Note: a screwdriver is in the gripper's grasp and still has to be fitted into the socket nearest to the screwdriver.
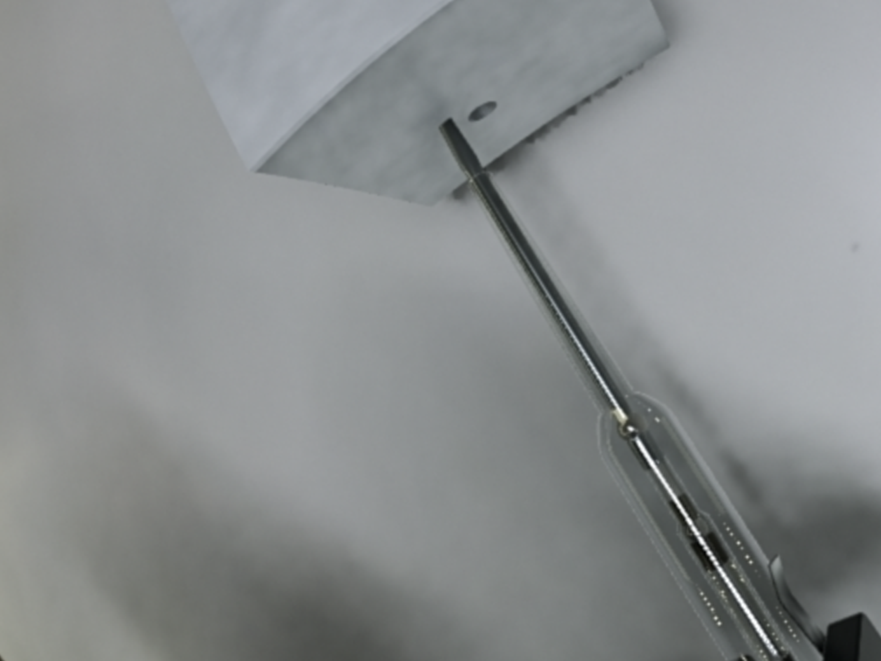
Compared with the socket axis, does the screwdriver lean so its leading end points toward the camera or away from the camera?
away
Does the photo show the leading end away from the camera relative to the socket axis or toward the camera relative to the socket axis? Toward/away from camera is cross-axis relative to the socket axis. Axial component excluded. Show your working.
Leading end at (444, 122), socket at (482, 111)
Gap along the axis ≈ 0.7 mm
Pushed straight in, it lands at (442, 119)
Its miss has a component of 13.9 px toward the camera
Scale that way ≈ 2.24 px/mm
Offset = 13.9 / 2.24 = 6.2 mm
Answer: toward
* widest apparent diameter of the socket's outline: 33 px
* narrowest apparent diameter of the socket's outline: 13 px
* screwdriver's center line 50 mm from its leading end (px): (583, 349)
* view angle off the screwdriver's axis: 62°
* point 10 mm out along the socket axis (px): (507, 151)
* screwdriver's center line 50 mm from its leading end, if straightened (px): (585, 349)
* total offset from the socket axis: 9.1 mm
